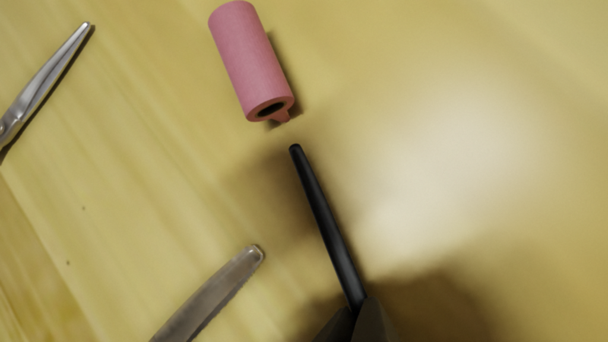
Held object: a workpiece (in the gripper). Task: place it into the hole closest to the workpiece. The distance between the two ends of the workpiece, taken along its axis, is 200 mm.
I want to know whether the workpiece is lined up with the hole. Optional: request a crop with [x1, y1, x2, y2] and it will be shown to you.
[180, 20, 370, 210]
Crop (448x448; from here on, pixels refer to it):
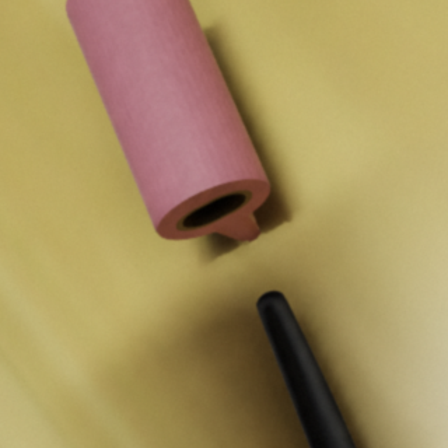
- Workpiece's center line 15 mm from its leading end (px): [305, 388]
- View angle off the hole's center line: 70.0°
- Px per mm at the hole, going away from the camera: 2.4

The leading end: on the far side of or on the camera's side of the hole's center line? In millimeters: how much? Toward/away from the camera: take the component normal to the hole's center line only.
0 mm

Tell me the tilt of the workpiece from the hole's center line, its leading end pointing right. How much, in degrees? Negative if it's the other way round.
+1.0
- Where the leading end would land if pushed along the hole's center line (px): [229, 205]
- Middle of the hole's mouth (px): [214, 211]
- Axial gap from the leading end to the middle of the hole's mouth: 14 mm
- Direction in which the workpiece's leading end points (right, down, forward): [-0.37, -0.91, 0.16]
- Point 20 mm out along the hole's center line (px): [266, 335]
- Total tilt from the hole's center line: 1.2°
